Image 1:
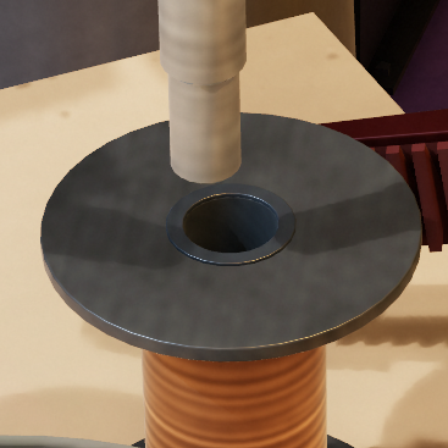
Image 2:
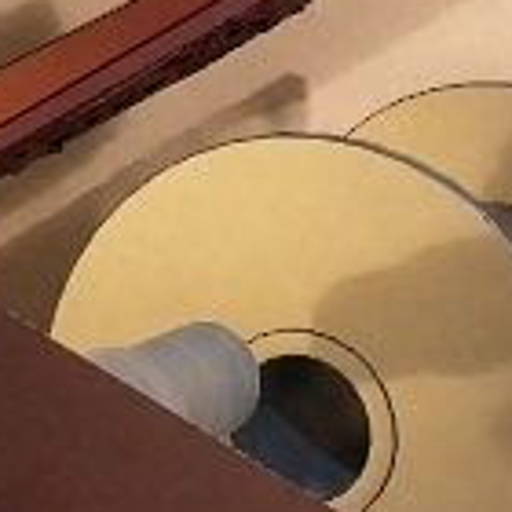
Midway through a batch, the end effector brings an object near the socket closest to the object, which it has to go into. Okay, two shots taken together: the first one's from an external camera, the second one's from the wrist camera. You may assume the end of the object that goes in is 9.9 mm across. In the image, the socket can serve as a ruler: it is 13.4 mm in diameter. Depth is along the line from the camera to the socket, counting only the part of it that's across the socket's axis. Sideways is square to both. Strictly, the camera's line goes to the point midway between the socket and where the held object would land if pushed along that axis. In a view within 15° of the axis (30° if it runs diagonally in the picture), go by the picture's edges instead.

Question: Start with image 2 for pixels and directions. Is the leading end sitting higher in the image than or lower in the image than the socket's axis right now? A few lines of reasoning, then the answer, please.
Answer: Leading end at [212, 376], socket at [299, 430]
Gap along the axis ≈ 16.1 mm
Pushed straight in, it lands at [280, 342]
Its miss has a component of 85.8 px toward the top of the picture
Scale that way ≈ 10.9 px/mm
Offset = 85.8 / 10.9 = 7.9 mm
=> higher

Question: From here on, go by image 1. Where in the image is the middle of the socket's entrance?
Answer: [230, 222]

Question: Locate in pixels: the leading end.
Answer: [206, 166]

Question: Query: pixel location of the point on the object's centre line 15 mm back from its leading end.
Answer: [203, 81]

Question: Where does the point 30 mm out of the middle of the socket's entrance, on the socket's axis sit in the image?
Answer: [227, 54]

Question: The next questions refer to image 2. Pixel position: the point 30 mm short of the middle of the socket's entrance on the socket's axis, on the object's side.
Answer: [164, 510]

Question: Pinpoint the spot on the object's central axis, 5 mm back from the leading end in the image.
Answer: [188, 387]

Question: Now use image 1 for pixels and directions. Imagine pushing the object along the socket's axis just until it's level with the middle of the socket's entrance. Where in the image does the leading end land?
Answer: [208, 256]
